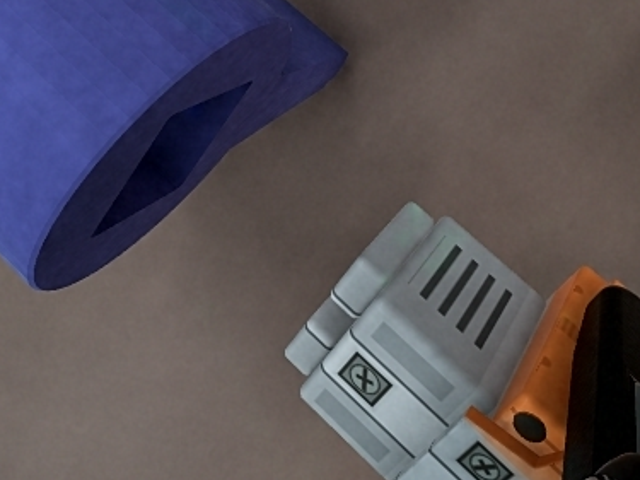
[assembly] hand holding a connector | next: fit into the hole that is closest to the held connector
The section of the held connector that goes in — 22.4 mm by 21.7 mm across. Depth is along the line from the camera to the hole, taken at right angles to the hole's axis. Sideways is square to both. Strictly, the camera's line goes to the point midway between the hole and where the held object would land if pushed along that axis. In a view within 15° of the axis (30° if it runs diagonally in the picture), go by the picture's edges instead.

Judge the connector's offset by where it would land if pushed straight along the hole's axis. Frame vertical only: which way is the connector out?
Toward the top
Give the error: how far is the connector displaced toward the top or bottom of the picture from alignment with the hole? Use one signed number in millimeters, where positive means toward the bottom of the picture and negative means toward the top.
-3.7 mm
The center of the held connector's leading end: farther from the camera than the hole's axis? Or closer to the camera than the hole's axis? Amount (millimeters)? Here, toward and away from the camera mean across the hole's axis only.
3.0 mm closer
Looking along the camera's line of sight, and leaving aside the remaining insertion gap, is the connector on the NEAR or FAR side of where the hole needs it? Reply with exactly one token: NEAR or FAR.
NEAR
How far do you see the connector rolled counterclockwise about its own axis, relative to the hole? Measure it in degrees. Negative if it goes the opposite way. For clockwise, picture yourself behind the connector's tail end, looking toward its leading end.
12
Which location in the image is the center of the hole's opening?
(175, 155)
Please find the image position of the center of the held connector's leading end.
(346, 275)
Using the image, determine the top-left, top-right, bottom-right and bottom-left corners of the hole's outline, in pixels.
(170, 115), (254, 79), (180, 187), (88, 240)
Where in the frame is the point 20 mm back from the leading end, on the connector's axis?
(461, 381)
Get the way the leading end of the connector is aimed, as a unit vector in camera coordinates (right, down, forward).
[-0.75, -0.63, 0.20]
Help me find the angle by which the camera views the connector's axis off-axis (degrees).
88
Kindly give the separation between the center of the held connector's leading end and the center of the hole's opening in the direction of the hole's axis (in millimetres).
29.5
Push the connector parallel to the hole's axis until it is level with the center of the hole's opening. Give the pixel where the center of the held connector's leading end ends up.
(190, 132)
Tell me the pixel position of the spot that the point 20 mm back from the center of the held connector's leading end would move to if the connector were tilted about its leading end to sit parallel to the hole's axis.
(462, 380)
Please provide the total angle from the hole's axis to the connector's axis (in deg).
1
